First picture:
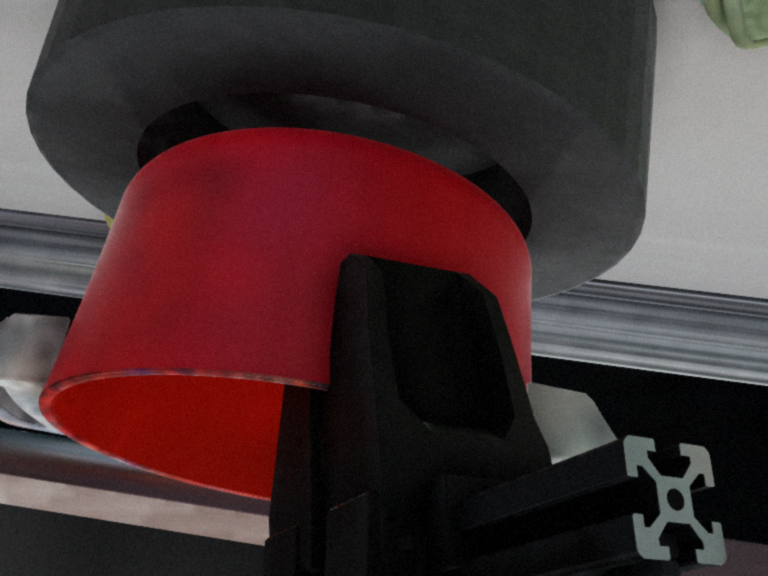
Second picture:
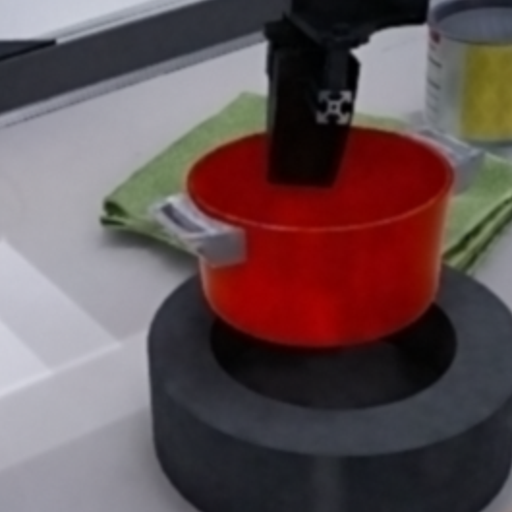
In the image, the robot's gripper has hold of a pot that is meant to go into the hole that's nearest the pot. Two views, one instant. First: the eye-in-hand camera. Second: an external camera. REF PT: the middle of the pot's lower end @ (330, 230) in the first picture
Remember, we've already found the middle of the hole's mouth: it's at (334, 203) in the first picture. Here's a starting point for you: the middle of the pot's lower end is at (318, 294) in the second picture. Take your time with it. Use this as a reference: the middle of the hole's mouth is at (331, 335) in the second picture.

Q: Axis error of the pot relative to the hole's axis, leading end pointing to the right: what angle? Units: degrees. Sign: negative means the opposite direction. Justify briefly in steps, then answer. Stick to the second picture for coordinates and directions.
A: Leading end at (318, 294)
30 mm back along its center line: (317, 218)
If it were straight, that would be at (319, 221)
The difference has a component of 2.0 px to the left
At about 2.98 px/mm, that's 2.0 / 2.98 = 0.7 mm
Its tail end leans asin(0.7 / 30) = 1° that way, so its leading end points to the right
Answer: 1

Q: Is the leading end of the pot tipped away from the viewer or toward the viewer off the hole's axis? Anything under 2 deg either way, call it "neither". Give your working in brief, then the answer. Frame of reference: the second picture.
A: If it were straight, the pot would be seen about 57° from end-on
It's seen about 61° from end-on
Its tail end leans 61 - 57 = 4° away from the viewer, so its leading end points toward the viewer
Answer: toward

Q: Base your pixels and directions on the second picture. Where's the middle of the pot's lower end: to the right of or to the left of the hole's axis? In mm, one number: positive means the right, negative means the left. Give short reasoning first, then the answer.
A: Leading end at (318, 294), hole at (331, 335)
Gap along the axis ≈ 10.9 mm
Pushed straight in, it lands at (318, 320)
Its miss has a component of 13.2 px to the left
Scale that way ≈ 2.88 px/mm
Offset = 13.2 / 2.88 = 4.6 mm
Answer: -4.6

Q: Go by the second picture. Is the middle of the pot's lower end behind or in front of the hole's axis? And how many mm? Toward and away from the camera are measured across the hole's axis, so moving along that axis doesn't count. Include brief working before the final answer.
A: The second picture: leading end at (318, 294), hole at (331, 335)
The first picture: leading end at (330, 230), hole at (334, 203)
Let g be the gap along the axis, d the offset away from the second picture's camera, and s the offset to the right in the second picture
s ≈ -4.6 mm
In the second picture it looks 14.3 mm out along the axis: 0.82 g + 0.57 d = 14.3
In the first picture it looks 5.5 mm out along the axis: 0.91 g - 0.37 d + 0.2 s = 5.5
Solving: g = 10.9 mm, d = 9.4 mm
Answer: behind, 9.4 mm
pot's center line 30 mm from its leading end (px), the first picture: (305, 370)
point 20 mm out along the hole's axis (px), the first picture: (317, 288)
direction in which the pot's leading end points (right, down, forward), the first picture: [0.13, -0.90, 0.41]
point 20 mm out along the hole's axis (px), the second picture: (332, 287)
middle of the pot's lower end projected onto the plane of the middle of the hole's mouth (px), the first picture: (340, 182)
